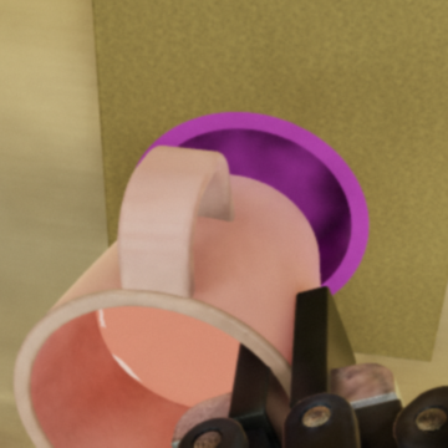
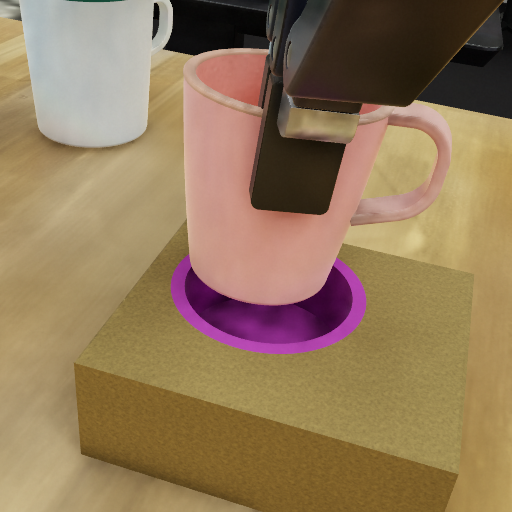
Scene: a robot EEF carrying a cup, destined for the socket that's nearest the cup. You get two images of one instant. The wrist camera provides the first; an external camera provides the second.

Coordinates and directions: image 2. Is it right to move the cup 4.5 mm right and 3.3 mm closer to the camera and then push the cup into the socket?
Not yet. Tilt the cup's back end 3.1 deg left and 3.0 deg closer to the camera, pivoting on its leading end. Then make that move, and guide it straight in.
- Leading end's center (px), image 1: [234, 248]
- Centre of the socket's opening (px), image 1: [246, 222]
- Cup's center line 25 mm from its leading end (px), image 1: [211, 302]
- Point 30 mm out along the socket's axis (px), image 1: [227, 289]
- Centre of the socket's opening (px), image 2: [268, 287]
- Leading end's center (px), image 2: [258, 267]
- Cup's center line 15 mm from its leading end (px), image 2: [264, 229]
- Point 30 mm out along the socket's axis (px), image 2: [277, 213]
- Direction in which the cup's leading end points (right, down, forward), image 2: [-0.14, 0.85, 0.51]
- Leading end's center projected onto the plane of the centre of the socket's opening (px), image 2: [256, 280]
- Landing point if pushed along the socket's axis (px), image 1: [237, 237]
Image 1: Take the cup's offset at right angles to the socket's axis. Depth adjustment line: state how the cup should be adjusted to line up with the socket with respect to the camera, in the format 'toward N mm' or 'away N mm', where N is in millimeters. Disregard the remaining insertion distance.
toward 5.5 mm
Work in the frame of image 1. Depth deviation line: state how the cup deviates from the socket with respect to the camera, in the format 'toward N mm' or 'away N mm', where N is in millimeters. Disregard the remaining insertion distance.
away 5.5 mm
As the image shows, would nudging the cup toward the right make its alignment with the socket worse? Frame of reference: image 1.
No
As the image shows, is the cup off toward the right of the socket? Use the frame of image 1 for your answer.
No
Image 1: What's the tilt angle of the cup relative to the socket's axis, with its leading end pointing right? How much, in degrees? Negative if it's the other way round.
+4.0
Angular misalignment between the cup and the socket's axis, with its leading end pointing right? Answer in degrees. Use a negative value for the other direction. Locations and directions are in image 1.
+4.0
